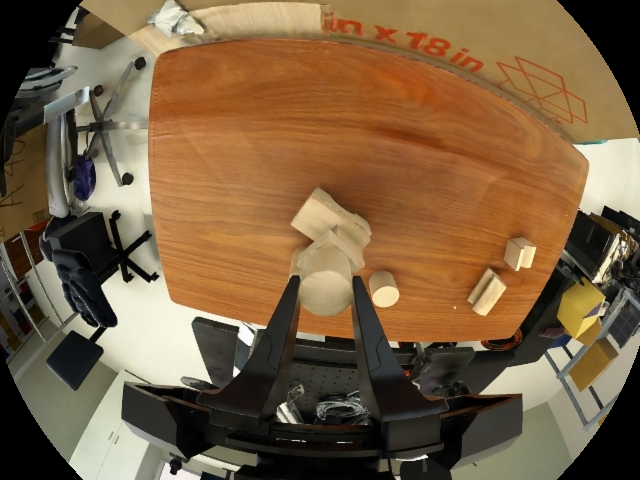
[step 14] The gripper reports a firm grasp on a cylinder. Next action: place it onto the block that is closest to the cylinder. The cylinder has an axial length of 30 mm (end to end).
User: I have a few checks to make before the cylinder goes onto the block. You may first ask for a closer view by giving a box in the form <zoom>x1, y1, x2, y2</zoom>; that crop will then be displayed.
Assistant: <zoom>270, 210, 380, 320</zoom>
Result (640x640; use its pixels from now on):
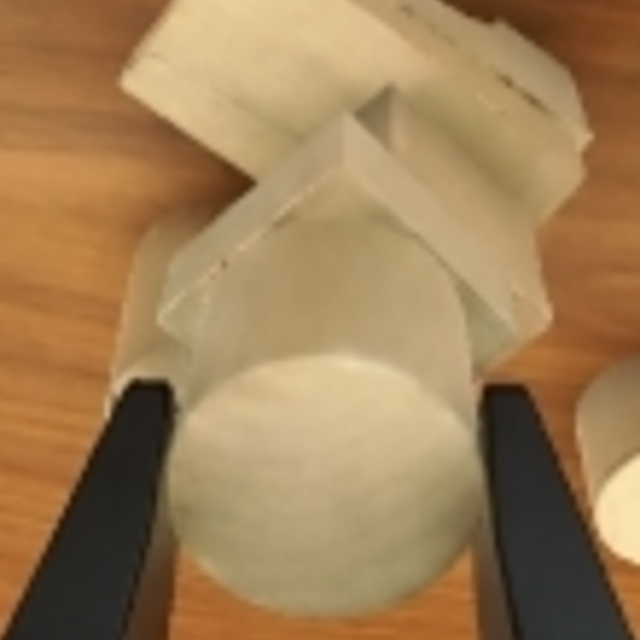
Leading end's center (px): [333, 338]
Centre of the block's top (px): [337, 330]
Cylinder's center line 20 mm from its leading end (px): [328, 435]
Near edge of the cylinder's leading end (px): [339, 215]
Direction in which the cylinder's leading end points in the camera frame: [0.05, -0.36, 0.93]
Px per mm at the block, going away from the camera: 7.6
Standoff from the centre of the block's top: 2.4 mm
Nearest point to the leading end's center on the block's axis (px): [336, 342]
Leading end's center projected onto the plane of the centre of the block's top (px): [333, 326]

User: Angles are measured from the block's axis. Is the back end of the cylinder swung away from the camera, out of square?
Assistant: No
